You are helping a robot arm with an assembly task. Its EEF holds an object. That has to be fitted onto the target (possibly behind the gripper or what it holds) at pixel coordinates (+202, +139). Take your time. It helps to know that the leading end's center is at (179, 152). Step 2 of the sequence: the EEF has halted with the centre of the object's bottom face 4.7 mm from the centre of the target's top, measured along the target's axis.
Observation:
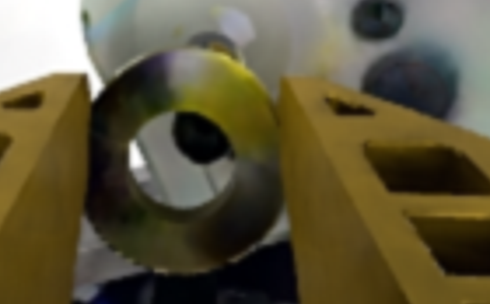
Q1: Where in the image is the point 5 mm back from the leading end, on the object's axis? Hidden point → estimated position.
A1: (179, 165)

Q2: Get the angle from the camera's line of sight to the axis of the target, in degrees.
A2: 32°

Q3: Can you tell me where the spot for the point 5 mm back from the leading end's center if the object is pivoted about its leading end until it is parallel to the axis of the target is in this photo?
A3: (176, 170)

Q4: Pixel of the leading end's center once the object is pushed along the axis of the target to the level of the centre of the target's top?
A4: (182, 137)

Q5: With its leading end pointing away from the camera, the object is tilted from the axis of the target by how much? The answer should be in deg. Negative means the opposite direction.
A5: 12

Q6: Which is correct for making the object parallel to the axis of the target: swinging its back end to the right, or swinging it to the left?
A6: left

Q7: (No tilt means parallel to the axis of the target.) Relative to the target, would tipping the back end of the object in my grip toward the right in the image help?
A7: No
